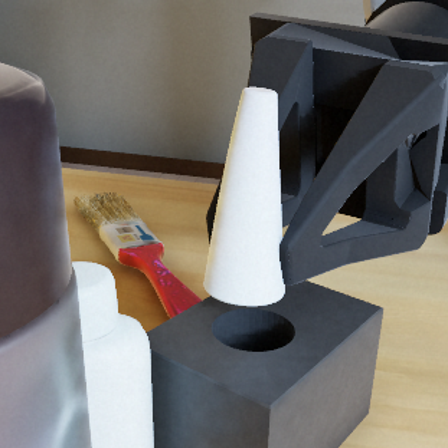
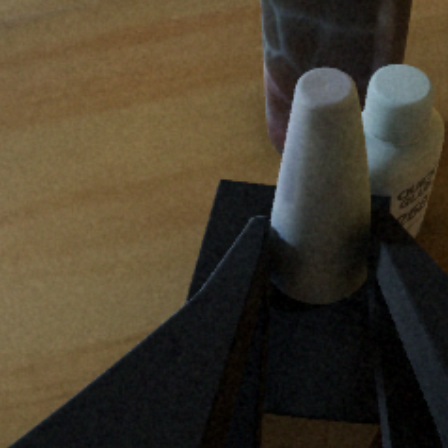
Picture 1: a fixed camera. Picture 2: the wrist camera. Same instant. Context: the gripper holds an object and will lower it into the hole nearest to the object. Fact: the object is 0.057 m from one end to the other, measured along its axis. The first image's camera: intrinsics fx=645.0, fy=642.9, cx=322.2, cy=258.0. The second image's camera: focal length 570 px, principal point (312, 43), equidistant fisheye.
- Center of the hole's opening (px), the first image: (253, 329)
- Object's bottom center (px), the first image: (244, 290)
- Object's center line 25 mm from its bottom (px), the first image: (250, 207)
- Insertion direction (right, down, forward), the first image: [-0.08, 0.90, 0.43]
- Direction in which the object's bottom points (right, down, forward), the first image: [-0.12, 0.93, 0.36]
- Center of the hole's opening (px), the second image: (294, 270)
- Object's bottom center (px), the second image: (317, 260)
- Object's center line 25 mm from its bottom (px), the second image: (320, 201)
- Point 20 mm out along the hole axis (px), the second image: (293, 223)
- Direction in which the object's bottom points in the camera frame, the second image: [-0.02, 0.74, 0.67]
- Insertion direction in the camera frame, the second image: [-0.02, 0.79, 0.61]
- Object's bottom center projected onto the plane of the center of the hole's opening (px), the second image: (316, 281)
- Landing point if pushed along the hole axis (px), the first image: (243, 319)
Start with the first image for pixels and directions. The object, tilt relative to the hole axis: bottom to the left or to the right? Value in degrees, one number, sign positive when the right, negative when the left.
-2.2
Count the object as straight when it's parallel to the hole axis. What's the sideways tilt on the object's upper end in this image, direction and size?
Right, 2.2°
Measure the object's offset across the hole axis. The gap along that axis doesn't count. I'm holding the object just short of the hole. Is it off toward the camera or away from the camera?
It's off away from the camera.
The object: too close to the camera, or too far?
Too far
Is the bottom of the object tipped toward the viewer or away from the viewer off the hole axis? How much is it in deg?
4.0 deg toward
